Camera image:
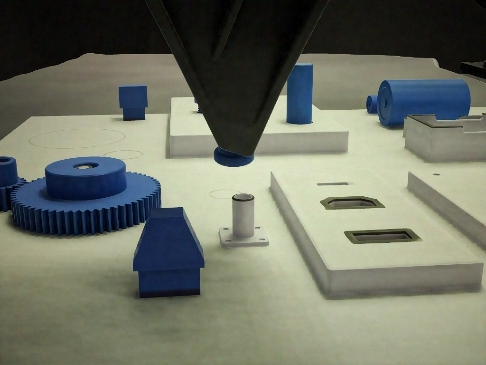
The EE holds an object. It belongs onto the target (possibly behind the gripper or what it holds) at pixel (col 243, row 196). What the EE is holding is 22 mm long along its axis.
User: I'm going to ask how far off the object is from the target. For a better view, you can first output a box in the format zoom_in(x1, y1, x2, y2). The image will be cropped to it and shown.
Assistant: zoom_in(210, 140, 310, 240)
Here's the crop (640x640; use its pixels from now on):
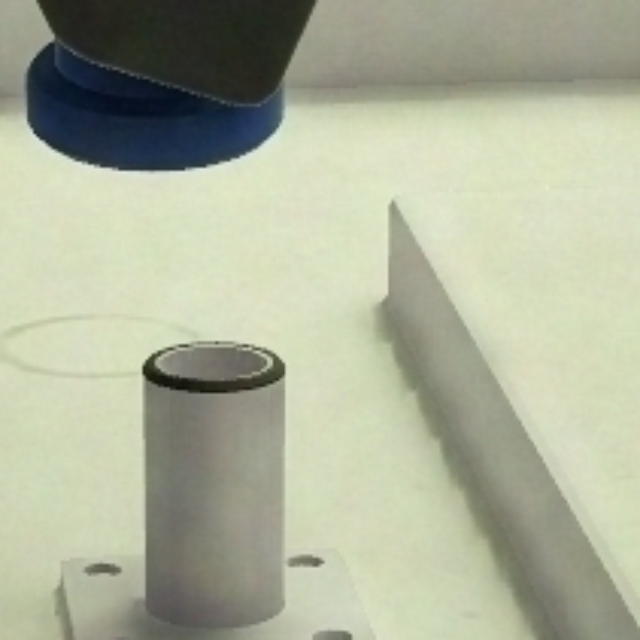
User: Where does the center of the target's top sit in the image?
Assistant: (214, 361)
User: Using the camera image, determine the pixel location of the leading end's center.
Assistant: (155, 121)
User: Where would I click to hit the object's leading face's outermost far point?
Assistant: (156, 70)
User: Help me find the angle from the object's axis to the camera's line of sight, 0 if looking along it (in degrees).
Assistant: 66°
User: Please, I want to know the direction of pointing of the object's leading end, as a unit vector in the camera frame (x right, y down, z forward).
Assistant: [0.00, 0.90, 0.44]
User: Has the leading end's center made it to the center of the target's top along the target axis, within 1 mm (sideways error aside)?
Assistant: No
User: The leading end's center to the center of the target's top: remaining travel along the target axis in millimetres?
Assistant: 14.8 mm
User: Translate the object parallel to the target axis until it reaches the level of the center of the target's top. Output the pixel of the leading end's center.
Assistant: (157, 371)
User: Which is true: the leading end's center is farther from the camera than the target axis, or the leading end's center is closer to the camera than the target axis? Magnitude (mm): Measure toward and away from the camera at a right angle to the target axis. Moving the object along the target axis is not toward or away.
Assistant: Closer, 1.9 mm
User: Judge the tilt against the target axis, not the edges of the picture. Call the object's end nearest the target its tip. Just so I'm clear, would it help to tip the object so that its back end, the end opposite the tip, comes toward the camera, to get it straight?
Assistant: No
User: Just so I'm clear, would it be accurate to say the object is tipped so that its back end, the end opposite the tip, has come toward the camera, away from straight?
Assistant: Yes
